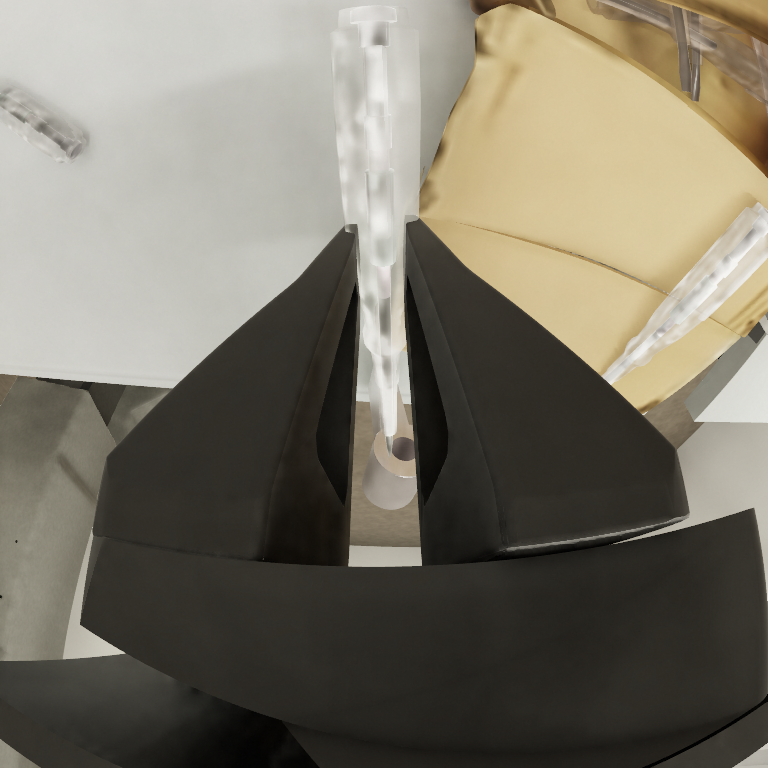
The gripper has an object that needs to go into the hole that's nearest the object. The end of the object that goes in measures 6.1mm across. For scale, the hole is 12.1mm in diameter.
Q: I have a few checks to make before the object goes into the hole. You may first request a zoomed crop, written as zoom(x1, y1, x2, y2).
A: zoom(320, 400, 430, 510)
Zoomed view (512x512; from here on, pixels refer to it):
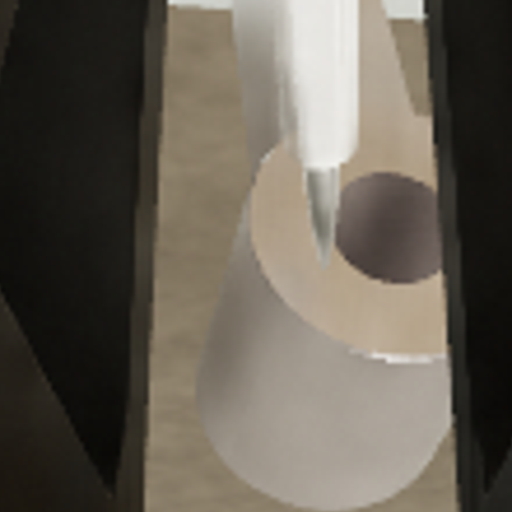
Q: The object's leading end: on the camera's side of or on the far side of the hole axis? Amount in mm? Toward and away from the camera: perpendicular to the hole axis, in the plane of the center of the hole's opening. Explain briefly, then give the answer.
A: Leading end at (324, 248), hole at (393, 227)
Gap along the axis ≈ 4.5 mm
Pushed straight in, it lands at (314, 273)
Its miss has a component of 72.5 px towards the camera
Scale that way ≈ 9.21 px/mm
Offset = 72.5 / 9.21 = 7.9 mm
Final answer: camera's side, 7.9 mm
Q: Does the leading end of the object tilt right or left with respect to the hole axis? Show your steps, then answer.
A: Leading end at (324, 248)
30 mm back along its center line: (316, 36)
If it were straight, that would be at (401, 41)
The difference has a component of 80.3 px left
At about 13.49 px/mm, that's 80.3 / 13.49 = 6.0 mm
Its rear end leans asin(6.0 / 30) = 12° that way, so its leading end points right
Final answer: right
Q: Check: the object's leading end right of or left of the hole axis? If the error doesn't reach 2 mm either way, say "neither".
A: left
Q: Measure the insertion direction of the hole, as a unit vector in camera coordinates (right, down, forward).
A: [-0.18, 0.65, 0.74]
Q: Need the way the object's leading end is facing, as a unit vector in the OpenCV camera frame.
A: [0.03, 0.66, 0.75]
